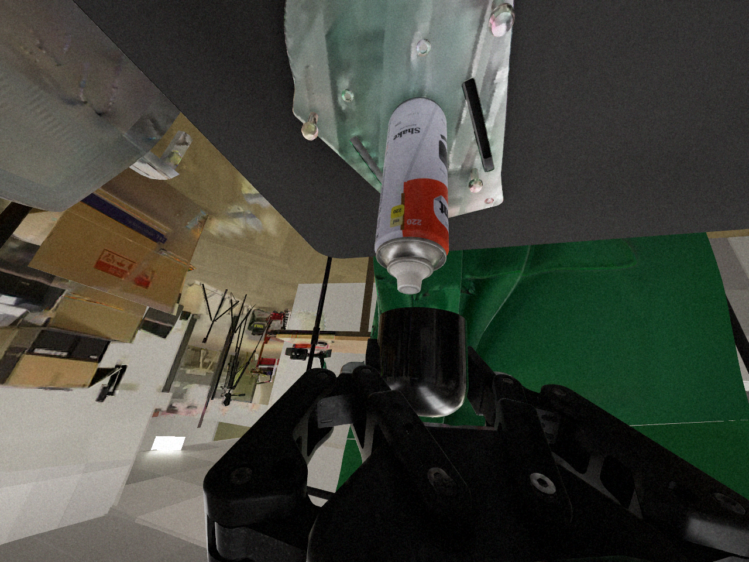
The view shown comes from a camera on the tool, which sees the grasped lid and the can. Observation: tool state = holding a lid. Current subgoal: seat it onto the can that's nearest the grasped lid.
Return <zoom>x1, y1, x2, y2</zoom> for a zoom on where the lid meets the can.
<zoom>300, 250, 470, 420</zoom>
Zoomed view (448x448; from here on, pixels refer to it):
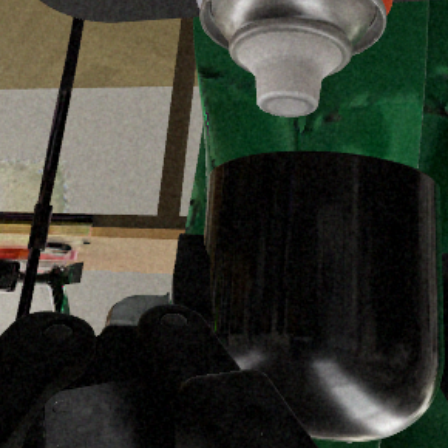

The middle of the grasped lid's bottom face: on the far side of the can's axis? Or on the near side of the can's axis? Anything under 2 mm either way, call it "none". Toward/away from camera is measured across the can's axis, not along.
near side

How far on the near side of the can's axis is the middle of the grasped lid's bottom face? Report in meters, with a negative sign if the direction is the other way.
0.003

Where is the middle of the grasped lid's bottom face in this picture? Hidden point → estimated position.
(320, 187)

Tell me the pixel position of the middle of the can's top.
(287, 106)

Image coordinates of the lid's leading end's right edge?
(438, 194)

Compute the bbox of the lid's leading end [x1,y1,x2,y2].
[208, 150, 439, 215]

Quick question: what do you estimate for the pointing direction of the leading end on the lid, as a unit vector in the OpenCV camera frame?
[0.10, -0.91, 0.41]

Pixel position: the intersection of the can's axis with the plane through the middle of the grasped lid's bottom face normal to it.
(283, 188)

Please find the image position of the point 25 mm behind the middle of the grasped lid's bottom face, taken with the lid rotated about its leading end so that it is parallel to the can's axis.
(318, 296)

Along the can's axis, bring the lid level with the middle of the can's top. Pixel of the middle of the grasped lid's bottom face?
(323, 104)

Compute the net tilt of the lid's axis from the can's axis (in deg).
0
